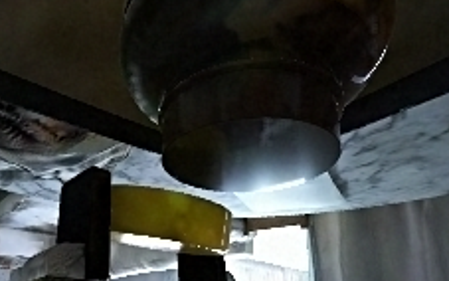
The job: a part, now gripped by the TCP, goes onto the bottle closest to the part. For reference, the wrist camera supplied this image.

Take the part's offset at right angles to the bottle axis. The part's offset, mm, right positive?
-28.8 mm
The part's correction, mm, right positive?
28.8 mm
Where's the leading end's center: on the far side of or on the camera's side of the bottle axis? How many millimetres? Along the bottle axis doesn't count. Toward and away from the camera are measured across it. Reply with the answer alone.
Far side, 28.6 mm
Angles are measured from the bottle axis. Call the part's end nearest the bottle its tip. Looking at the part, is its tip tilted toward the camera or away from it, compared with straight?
toward
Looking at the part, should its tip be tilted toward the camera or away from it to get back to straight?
away
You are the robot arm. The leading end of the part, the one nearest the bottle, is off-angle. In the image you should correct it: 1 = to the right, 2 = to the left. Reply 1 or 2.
2
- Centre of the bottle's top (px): [244, 165]
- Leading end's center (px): [157, 205]
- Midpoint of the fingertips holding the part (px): [148, 189]
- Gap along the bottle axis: 4.3 mm
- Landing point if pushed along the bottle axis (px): [158, 195]
